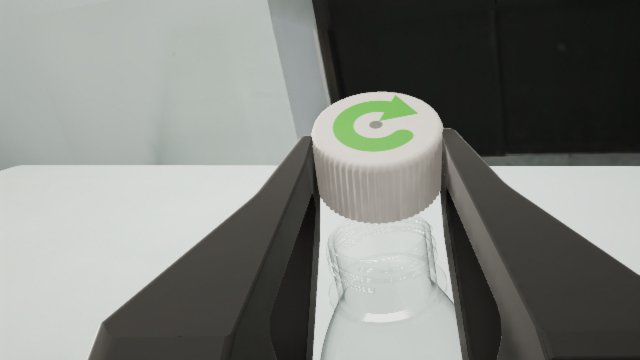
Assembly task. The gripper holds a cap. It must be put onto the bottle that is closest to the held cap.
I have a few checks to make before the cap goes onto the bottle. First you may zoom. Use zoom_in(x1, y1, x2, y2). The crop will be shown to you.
zoom_in(260, 50, 510, 300)
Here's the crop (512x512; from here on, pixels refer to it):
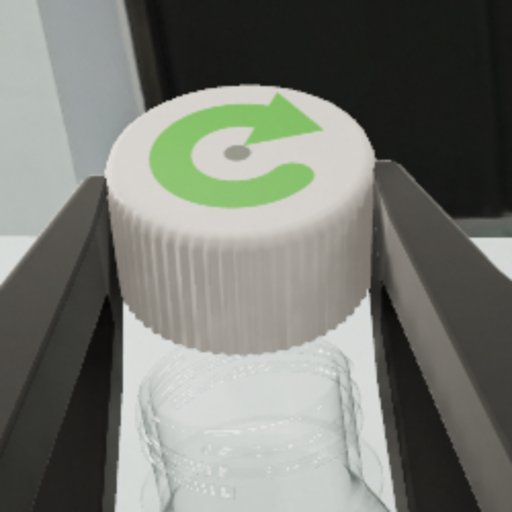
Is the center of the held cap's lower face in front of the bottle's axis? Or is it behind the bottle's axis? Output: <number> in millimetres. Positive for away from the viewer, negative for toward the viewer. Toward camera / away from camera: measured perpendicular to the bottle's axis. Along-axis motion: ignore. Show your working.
Lower end at (243, 264), bottle at (242, 375)
Gap along the axis ≈ 15.6 mm
Pushed straight on, it lands at (261, 374)
Its miss has a component of 1.4 px toward the viewer
Scale that way ≈ 3.84 px/mm
Offset = 1.4 / 3.84 = 0.4 mm
Answer: -0.4
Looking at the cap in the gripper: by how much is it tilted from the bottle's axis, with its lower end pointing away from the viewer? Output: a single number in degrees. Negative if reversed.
+17
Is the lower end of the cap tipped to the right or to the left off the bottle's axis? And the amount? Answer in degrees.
Left, 4°
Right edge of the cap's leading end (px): (371, 251)
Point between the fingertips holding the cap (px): (240, 209)
